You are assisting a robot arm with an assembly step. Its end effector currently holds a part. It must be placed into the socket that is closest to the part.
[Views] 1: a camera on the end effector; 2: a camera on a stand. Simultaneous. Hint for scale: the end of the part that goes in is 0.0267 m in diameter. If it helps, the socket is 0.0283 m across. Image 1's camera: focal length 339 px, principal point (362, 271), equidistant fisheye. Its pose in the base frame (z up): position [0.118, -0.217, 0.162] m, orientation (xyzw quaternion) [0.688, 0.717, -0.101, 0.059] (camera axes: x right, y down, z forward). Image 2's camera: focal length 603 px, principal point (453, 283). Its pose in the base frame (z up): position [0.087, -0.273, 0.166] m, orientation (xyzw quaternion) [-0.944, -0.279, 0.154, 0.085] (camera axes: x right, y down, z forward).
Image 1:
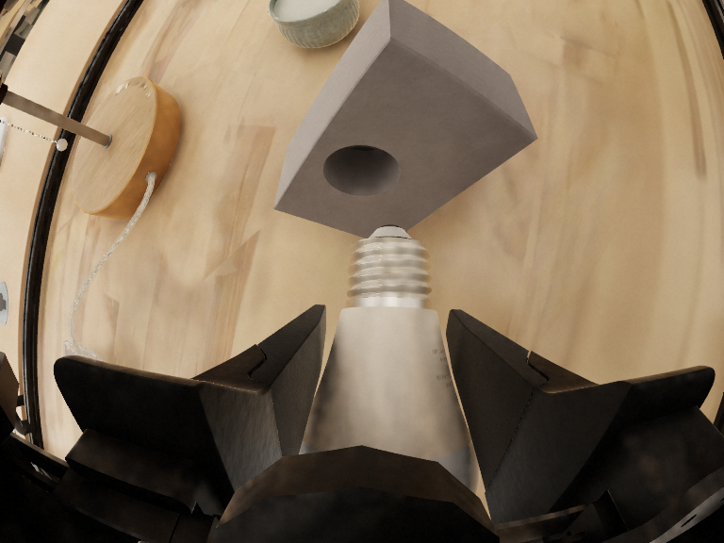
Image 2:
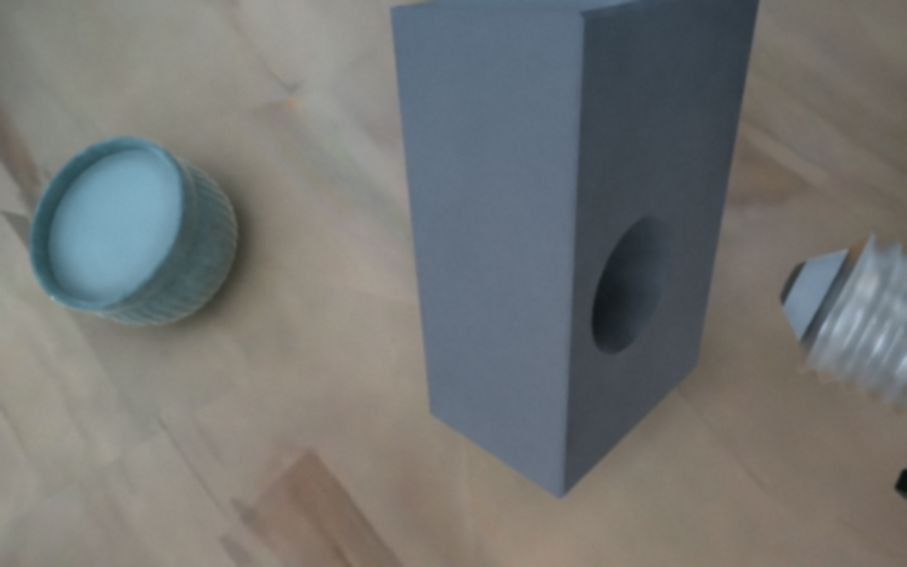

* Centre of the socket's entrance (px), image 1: (361, 172)
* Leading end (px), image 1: (390, 227)
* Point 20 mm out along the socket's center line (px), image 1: (358, 217)
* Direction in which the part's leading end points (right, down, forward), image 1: [0.03, -0.98, 0.21]
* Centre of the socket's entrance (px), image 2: (633, 286)
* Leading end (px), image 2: (786, 280)
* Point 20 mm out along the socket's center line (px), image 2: (737, 323)
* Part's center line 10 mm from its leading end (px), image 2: (849, 305)
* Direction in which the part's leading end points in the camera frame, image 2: [-0.78, -0.42, 0.47]
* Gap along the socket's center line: 23.7 mm
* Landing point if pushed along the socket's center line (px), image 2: (659, 243)
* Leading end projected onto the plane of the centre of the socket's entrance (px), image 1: (390, 172)
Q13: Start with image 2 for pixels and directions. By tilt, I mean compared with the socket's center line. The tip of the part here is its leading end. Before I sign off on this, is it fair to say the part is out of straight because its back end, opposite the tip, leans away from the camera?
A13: Yes
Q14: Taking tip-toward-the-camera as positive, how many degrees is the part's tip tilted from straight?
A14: 11 degrees
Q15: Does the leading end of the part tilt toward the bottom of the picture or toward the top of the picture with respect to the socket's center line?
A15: Up
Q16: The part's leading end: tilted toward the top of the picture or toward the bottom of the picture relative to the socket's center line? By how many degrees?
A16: Up, 6°
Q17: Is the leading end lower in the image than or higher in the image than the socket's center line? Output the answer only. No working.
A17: Higher
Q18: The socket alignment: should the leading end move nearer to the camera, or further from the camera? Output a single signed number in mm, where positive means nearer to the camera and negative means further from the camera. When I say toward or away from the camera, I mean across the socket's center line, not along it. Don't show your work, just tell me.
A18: 4.5
